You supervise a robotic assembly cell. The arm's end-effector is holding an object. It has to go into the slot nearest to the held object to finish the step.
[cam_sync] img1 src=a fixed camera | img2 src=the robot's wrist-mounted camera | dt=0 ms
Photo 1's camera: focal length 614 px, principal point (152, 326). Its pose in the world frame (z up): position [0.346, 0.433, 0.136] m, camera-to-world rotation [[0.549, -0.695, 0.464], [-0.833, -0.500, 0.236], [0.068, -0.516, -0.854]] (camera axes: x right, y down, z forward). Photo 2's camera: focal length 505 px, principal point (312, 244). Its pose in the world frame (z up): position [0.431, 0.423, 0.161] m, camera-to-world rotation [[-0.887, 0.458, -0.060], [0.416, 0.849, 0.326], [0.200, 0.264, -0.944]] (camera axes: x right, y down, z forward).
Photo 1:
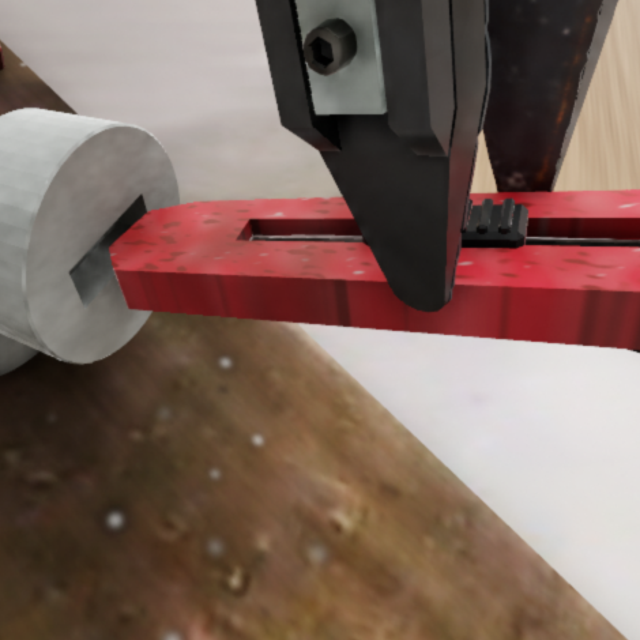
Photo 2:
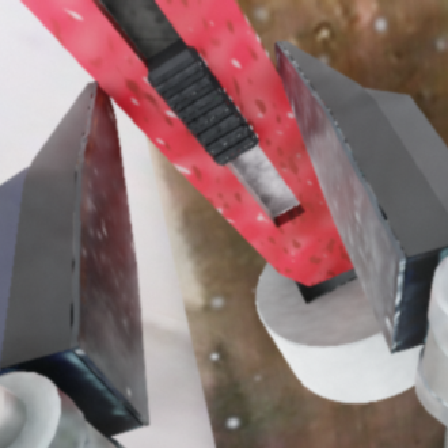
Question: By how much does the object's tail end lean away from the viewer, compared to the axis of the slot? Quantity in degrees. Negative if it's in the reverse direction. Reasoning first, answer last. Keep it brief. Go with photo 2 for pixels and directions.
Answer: If it were straight, the object would be seen about 49° from end-on
It's seen about 40° from end-on
Its tail end leans 49 - 40 = 9° toward the viewer, so its leading end points away from the viewer
Answer: -9
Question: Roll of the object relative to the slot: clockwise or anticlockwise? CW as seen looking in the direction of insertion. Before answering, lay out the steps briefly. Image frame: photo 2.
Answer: Across its leading end, its midline runs from (317, 272) to (360, 249)
Matched to the slot, that would run from (318, 274) to (358, 247)
So it's rolled about 8° clockwise
Answer: clockwise
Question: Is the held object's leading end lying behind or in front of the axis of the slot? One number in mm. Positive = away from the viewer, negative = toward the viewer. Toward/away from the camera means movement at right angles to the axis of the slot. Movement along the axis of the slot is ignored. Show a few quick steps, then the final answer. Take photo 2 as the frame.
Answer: Photo 2: leading end at (338, 260), slot at (342, 269)
Photo 1: leading end at (126, 254), slot at (113, 250)
Let g be the gap along the axis, d the offset away from photo 2's camera, and s the offset to the right in photo 2
s ≈ 0.1 mm
In photo 2 it looks 2.8 mm out along the axis: 0.74 g + 0.68 d = 2.8
In photo 1 it looks 0.0 mm across the axis (down is positive): 0.72 d + 0.69 s = 0.0
Solving: g = 3.9 mm, d = -0.1 mm
Answer: -0.1
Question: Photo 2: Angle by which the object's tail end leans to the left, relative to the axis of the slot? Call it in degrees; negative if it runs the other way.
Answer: 8
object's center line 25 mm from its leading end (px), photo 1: (229, 257)
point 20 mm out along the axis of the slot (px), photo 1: (187, 272)
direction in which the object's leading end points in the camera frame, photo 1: [-0.85, -0.09, 0.52]
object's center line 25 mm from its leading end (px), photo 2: (301, 208)
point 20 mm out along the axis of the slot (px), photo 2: (320, 218)
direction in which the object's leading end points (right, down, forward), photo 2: [0.42, 0.55, 0.73]
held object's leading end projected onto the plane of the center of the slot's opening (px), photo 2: (342, 270)
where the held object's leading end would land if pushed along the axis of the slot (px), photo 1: (113, 249)
